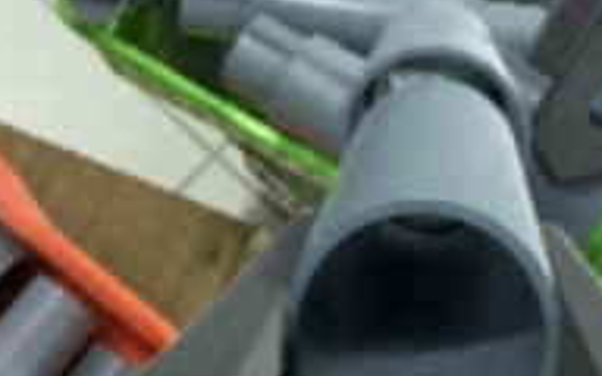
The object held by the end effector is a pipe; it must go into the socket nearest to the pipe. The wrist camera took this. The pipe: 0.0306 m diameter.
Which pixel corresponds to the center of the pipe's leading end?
[433, 161]
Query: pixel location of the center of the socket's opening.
[433, 142]
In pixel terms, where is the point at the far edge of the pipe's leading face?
[430, 244]
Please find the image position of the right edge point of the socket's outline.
[518, 144]
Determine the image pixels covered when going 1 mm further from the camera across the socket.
5.2
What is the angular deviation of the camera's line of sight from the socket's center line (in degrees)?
16°
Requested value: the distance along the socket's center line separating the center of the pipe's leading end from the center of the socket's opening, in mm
7.1 mm
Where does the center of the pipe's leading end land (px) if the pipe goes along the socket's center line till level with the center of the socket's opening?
[433, 150]
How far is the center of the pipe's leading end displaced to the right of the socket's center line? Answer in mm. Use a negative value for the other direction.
0.1
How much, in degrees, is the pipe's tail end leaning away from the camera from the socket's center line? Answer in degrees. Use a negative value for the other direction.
1
